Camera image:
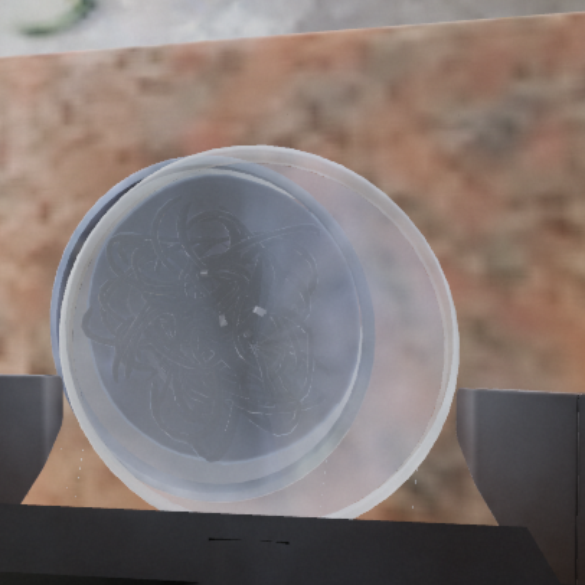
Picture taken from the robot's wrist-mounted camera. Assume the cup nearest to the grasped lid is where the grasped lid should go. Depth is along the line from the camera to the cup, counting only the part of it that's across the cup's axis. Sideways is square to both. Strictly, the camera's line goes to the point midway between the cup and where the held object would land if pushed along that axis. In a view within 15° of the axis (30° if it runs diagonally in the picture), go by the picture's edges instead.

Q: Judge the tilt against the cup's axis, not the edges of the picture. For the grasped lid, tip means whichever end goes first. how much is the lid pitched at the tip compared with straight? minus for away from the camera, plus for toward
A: -3°

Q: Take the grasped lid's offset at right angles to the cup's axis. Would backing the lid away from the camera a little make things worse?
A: No

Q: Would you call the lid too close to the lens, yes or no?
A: Yes

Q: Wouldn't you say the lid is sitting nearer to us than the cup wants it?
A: Yes

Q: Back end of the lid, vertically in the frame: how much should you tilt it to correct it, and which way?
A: 15°, up

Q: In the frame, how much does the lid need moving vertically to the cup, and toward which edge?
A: 8 mm, toward the top edge

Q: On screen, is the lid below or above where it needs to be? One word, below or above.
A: below

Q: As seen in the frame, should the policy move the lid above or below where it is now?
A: Above
